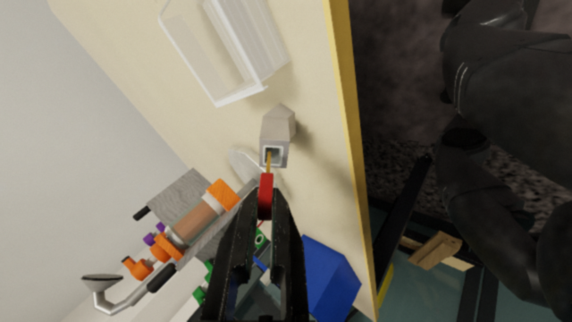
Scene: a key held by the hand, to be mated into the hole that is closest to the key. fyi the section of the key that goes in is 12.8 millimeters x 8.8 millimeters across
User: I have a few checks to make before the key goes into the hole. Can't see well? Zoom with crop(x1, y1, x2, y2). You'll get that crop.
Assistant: crop(240, 110, 340, 210)
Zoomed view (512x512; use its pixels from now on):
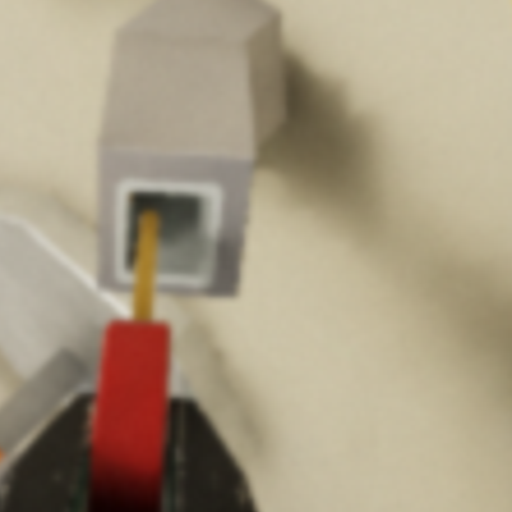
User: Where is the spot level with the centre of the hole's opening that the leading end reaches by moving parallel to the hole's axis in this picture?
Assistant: (150, 223)
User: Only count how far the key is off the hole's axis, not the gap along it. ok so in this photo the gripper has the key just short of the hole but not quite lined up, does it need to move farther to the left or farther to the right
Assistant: farther to the right
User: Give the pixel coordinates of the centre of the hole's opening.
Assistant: (167, 235)
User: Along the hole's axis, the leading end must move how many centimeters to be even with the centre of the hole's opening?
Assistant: 0.09 cm
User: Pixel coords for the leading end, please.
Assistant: (150, 226)
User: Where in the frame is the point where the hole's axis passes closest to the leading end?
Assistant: (167, 238)
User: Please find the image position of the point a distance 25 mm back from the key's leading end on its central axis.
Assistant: (141, 331)
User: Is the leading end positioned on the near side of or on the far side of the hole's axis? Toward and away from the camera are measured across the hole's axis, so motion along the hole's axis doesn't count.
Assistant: near side
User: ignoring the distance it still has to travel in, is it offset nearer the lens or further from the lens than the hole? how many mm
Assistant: nearer the lens, 2.4 mm
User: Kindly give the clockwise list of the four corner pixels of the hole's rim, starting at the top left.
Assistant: (127, 190), (212, 195), (204, 277), (125, 273)
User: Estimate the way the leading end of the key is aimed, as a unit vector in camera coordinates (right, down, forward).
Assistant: [-0.01, -0.66, 0.75]
